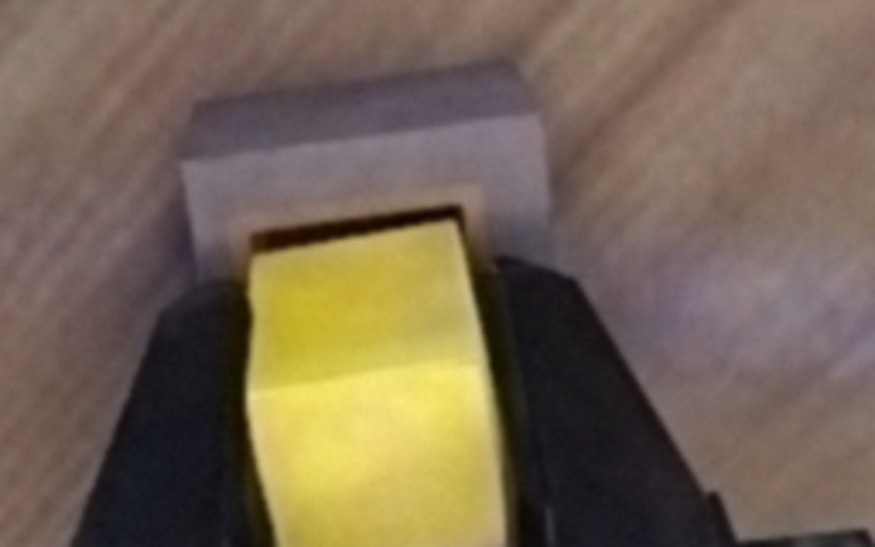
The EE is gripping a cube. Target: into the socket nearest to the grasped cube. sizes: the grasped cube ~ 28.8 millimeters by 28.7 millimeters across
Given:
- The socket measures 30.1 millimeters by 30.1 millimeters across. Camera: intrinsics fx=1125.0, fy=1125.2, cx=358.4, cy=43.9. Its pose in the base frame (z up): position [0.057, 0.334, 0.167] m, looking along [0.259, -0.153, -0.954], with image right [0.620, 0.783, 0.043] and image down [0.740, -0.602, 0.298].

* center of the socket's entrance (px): [369, 312]
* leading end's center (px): [371, 320]
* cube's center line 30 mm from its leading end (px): [383, 472]
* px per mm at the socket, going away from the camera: 6.2
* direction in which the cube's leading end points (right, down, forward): [-0.04, -0.37, 0.93]
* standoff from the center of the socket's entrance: 1.2 mm
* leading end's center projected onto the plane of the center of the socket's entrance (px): [371, 316]
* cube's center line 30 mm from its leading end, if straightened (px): [385, 457]
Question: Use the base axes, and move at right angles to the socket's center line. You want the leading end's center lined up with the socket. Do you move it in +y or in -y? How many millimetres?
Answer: +y, 0.2 mm
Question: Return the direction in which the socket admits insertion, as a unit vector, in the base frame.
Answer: [0.00, 0.00, -1.00]
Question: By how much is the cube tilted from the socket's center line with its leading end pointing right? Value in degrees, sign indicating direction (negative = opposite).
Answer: 1
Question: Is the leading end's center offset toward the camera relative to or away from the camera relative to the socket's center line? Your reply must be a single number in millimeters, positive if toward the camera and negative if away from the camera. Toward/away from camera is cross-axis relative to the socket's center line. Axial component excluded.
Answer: -0.7
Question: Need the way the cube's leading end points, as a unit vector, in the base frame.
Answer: [-0.05, 0.05, -1.00]
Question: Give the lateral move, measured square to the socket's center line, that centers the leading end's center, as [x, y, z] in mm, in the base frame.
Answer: [-0.6, 0.2, 0.0]
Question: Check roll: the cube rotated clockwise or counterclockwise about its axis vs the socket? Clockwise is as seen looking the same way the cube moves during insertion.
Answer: counterclockwise
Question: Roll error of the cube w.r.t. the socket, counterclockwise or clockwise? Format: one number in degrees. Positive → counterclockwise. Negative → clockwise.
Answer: 3
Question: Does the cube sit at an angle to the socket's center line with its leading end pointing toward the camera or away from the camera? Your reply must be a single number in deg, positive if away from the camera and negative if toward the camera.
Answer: -4
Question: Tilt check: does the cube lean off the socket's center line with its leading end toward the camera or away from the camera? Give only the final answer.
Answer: toward
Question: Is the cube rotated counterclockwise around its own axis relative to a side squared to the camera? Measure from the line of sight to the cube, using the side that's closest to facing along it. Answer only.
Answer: yes
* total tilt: 4°
